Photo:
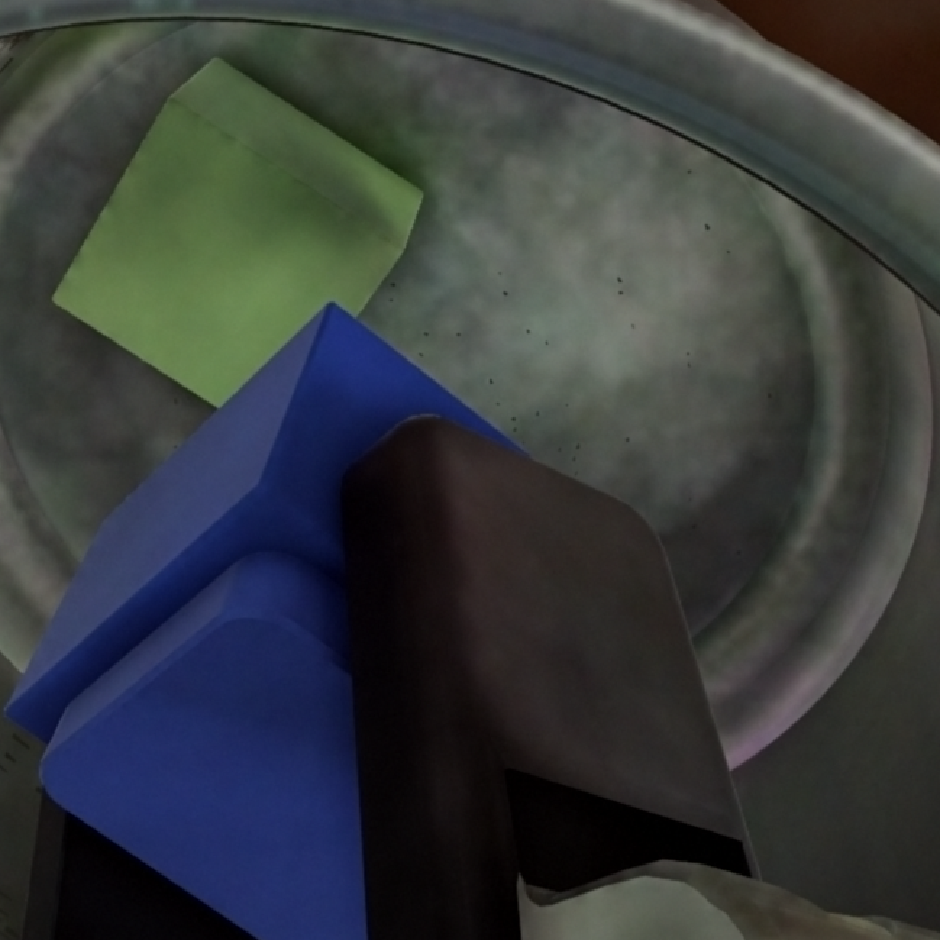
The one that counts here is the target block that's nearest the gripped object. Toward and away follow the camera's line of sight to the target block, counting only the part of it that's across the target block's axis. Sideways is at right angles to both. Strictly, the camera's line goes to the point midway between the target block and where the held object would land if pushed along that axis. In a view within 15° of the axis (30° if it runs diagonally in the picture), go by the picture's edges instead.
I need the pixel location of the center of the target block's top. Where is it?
(220, 277)
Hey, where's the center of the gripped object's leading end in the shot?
(367, 538)
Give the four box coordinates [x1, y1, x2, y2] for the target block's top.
[47, 95, 406, 442]
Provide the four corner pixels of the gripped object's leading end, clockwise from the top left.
(102, 519), (331, 296), (665, 558), (396, 732)
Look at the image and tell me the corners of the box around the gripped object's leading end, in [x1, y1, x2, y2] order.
[102, 296, 665, 732]
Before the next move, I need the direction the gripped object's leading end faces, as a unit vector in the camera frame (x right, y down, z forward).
[0.22, -0.48, 0.85]
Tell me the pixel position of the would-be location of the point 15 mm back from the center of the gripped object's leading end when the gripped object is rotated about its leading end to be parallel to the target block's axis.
(332, 676)
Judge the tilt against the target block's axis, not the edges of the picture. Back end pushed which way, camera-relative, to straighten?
Toward the camera.
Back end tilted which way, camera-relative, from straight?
Away from the camera.
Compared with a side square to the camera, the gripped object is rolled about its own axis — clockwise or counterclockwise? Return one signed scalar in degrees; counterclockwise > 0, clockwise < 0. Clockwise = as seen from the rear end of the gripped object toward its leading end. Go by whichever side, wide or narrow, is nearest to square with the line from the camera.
-28
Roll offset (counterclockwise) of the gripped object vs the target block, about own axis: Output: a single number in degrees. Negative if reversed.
-8
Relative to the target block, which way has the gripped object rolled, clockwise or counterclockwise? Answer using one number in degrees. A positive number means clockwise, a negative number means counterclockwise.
8
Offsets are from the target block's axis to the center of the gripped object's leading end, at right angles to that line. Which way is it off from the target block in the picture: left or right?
Right
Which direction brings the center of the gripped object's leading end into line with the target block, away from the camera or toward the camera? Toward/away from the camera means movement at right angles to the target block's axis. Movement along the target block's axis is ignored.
away
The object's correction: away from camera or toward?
Away from the camera.
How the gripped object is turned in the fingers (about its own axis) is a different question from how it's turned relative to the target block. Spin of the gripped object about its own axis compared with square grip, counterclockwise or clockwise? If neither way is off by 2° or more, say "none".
none
